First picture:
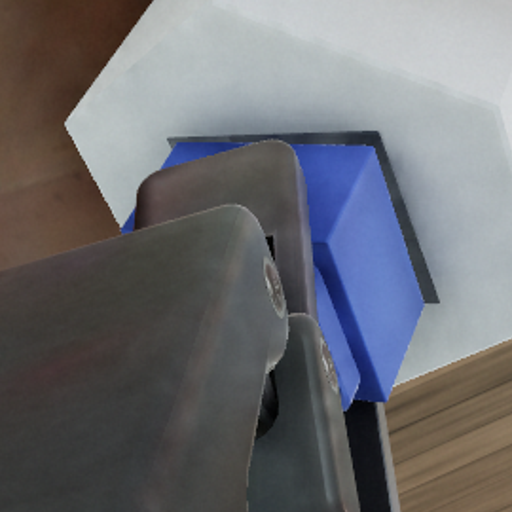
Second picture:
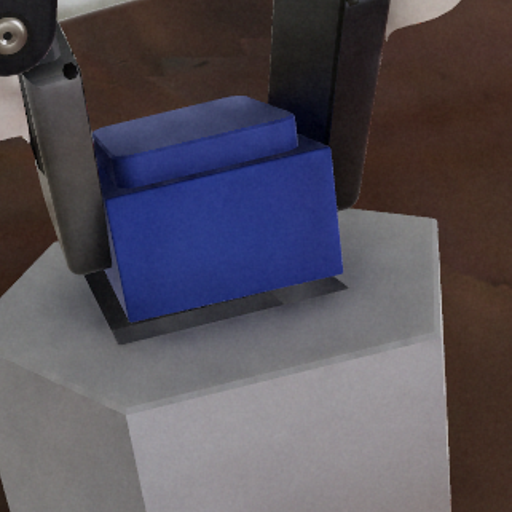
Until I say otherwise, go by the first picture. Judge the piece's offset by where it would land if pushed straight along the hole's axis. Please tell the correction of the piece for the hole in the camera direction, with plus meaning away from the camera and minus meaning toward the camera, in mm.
+1.7 mm
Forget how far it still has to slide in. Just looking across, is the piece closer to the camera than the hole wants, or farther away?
closer
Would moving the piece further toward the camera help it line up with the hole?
No
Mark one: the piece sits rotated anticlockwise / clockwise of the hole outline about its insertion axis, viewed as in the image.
clockwise
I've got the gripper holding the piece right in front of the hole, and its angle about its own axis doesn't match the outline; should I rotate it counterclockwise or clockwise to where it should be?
Rotate it 2.0° counterclockwise.
